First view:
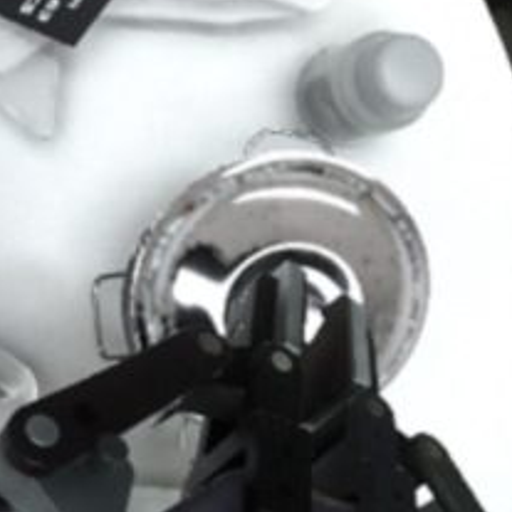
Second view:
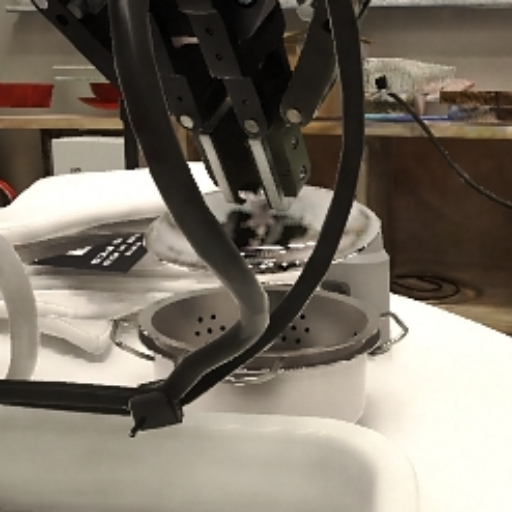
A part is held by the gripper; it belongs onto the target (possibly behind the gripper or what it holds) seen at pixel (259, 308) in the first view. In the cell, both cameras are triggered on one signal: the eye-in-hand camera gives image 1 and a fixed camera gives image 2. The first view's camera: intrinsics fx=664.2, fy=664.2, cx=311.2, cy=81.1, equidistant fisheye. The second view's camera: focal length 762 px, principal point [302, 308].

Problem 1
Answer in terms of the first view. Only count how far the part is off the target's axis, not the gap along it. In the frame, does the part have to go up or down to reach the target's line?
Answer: It has to go down in the frame.

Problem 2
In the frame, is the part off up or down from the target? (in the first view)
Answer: up

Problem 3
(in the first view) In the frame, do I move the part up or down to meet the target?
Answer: down

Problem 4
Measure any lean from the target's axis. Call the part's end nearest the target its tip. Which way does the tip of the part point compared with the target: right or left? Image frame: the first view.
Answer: Right

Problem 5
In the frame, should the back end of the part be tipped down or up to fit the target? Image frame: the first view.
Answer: up
